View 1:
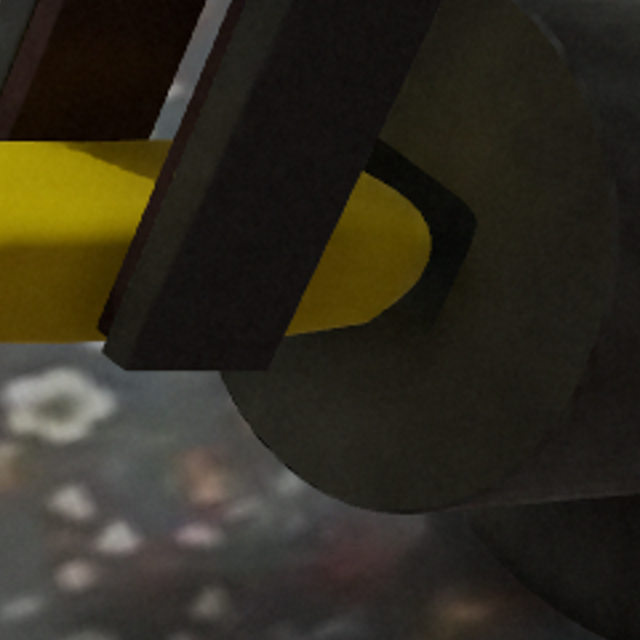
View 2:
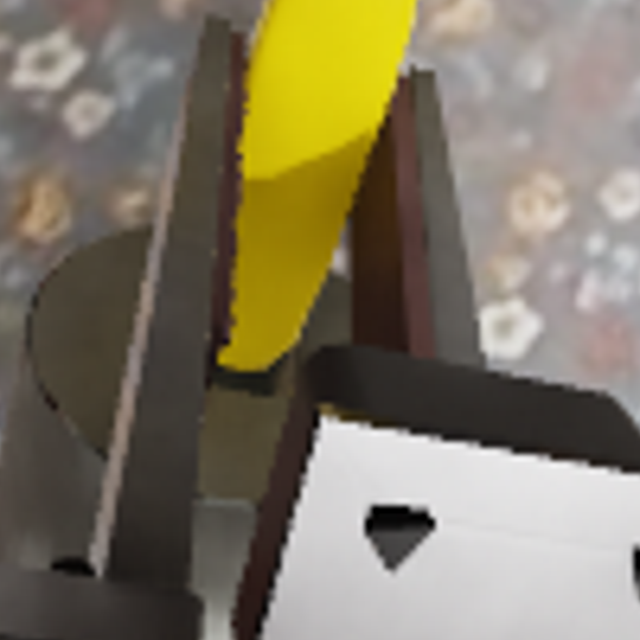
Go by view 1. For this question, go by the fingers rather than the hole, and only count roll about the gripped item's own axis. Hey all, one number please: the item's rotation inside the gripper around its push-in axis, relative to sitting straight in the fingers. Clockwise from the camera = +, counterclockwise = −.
4°
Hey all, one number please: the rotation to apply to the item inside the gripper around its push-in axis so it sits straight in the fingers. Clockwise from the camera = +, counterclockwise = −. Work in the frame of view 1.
-4°
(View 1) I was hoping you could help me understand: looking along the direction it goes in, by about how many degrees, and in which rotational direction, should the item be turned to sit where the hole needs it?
2° counterclockwise
